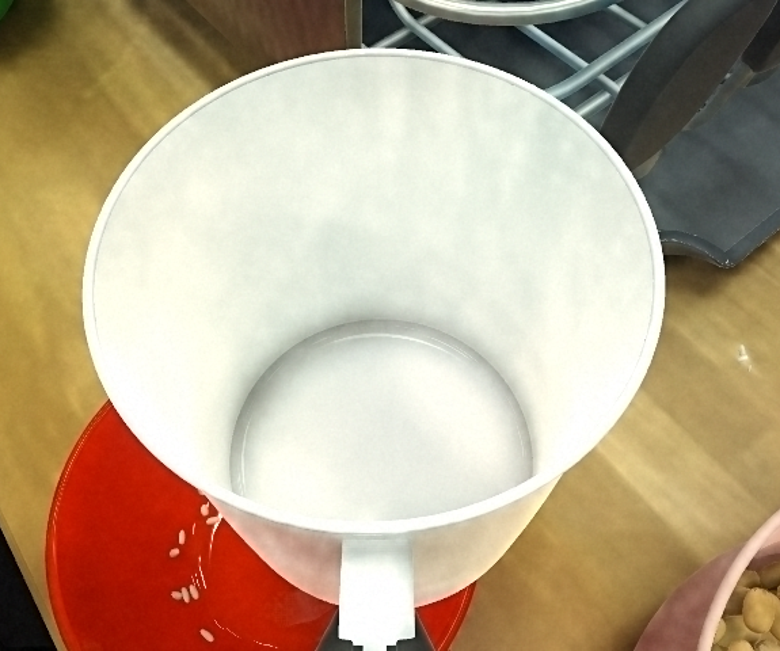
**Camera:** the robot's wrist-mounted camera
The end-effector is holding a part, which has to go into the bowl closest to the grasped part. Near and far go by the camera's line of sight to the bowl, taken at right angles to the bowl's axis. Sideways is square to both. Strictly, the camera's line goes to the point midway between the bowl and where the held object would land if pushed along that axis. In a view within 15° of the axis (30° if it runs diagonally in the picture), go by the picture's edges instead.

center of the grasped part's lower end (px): x=379, y=453
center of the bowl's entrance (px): x=263, y=512
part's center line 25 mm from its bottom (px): x=377, y=410
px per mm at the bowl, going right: 4.0
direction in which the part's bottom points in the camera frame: [0.05, 0.49, 0.87]
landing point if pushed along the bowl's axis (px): x=383, y=489
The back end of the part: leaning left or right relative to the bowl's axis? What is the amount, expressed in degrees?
1.0 deg right
